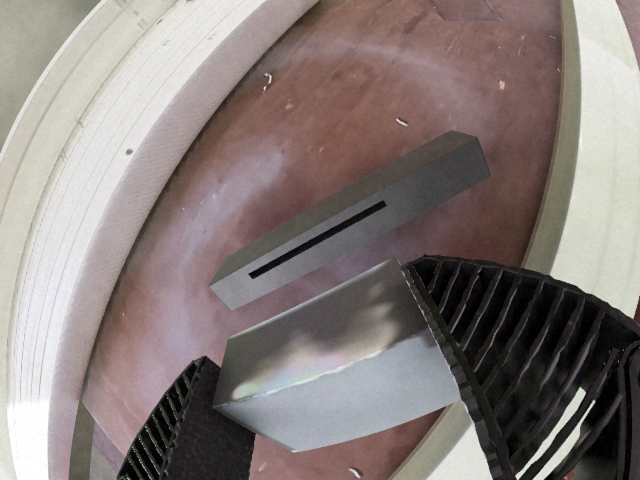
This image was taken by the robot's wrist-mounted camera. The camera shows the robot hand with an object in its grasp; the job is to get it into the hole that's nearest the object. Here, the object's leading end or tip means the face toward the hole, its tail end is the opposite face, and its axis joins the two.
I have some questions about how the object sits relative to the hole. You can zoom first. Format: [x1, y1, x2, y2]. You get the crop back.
[180, 150, 470, 440]
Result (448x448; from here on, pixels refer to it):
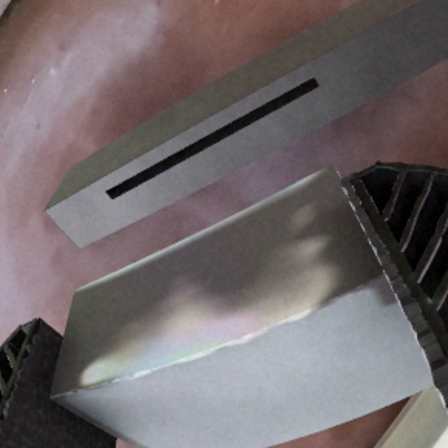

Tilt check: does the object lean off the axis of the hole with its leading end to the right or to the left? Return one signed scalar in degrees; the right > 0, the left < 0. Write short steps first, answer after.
Leading end at (191, 239)
20 mm back along its center line: (188, 327)
If it were straight, that would be at (180, 326)
The difference has a component of 7.7 px to the right
At about 6.89 px/mm, that's 7.7 / 6.89 = 1.1 mm
Its tail end leans asin(1.1 / 20) = 3° that way, so its leading end points to the left
Final answer: -3

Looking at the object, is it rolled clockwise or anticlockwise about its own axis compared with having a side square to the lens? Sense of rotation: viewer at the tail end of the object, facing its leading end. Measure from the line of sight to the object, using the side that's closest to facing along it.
anticlockwise

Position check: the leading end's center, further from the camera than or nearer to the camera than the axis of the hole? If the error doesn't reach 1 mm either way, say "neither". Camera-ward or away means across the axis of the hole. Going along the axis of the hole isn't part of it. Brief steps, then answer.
Leading end at (191, 239), hole at (204, 143)
Gap along the axis ≈ 27.6 mm
Pushed straight in, it lands at (201, 163)
Its miss has a component of 19.7 px further from the camera
Scale that way ≈ 3.78 px/mm
Offset = 19.7 / 3.78 = 5.2 mm
Final answer: further
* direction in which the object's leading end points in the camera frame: [-0.02, -0.46, 0.89]
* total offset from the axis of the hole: 5.2 mm
